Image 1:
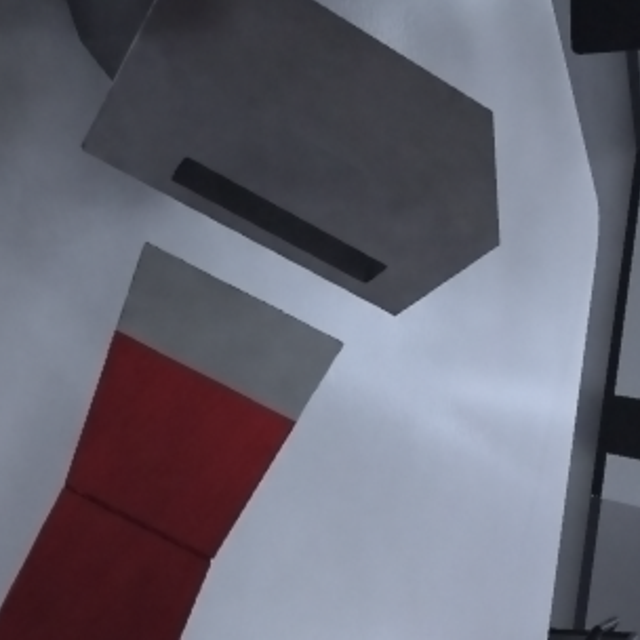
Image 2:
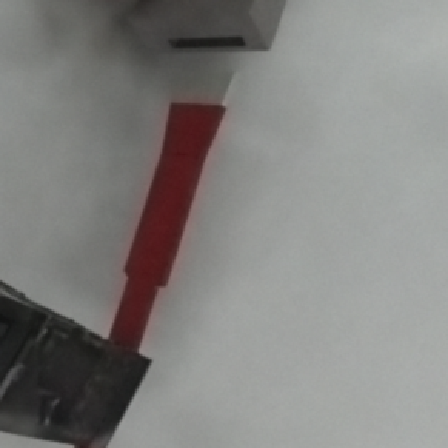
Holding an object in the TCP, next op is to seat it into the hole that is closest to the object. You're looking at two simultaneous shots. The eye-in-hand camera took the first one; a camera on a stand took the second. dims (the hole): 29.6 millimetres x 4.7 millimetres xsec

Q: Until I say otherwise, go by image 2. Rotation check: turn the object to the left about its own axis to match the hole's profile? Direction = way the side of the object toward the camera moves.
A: No
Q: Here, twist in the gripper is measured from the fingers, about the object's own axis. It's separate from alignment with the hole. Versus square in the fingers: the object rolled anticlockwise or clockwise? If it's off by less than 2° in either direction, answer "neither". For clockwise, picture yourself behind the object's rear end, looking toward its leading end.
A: Anticlockwise
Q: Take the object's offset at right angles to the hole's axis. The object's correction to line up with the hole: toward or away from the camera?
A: Toward
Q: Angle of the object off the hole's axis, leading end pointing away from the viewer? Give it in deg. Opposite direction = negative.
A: -16
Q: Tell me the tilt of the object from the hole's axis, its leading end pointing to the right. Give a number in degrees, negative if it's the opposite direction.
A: -6
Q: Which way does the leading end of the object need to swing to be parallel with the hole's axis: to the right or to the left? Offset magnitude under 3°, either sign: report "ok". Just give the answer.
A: Right
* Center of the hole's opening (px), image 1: (280, 223)
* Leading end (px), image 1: (242, 294)
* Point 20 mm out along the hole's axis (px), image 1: (252, 354)
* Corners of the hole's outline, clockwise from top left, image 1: (185, 155), (388, 266), (365, 284), (169, 178)
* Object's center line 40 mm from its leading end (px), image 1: (93, 615)
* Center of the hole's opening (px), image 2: (205, 42)
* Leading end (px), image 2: (207, 72)
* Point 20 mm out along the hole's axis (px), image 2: (185, 89)
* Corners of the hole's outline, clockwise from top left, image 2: (167, 39), (241, 36), (247, 45), (173, 48)
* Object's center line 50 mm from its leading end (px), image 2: (164, 213)
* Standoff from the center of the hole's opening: 7.4 mm
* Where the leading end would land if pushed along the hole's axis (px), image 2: (214, 55)
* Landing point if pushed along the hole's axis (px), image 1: (252, 251)
